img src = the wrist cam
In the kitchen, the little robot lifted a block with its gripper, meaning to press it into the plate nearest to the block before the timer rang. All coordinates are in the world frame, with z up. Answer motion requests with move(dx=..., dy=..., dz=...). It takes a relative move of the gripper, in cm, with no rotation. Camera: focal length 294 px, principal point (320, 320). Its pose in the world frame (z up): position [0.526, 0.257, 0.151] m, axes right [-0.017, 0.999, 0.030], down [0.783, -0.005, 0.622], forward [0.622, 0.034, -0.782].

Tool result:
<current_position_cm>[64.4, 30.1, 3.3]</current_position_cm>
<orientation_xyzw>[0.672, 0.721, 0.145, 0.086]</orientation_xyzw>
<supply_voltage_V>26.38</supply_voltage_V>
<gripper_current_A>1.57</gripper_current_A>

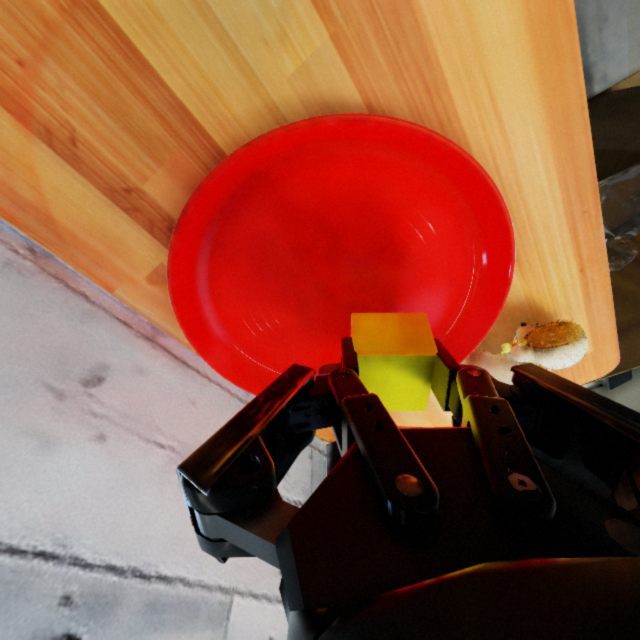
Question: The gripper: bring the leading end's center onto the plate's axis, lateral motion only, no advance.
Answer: move(dx=-1.6, dy=-2.6, dz=0.0)
